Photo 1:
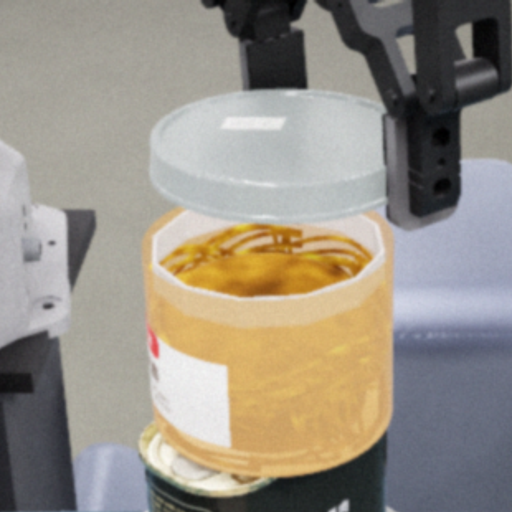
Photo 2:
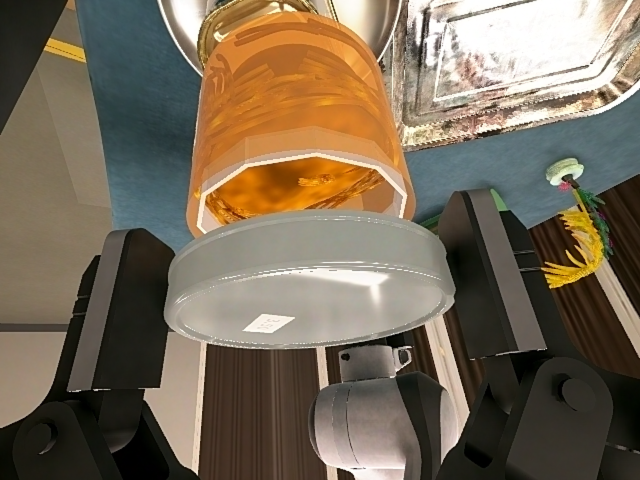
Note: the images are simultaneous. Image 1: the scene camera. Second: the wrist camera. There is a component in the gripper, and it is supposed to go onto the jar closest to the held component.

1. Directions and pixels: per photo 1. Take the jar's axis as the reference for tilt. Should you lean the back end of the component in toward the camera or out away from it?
toward
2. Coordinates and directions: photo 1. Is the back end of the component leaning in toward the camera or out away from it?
away
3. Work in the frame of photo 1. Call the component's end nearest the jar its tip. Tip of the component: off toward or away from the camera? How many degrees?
Toward, 2°
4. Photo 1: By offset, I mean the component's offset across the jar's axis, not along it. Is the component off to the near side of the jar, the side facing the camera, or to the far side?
far
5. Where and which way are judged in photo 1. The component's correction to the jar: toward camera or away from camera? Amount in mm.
Toward camera, 1.7 mm.
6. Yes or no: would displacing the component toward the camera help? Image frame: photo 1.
Yes
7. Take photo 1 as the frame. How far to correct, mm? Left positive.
5.5 mm
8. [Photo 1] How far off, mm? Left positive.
-5.5 mm
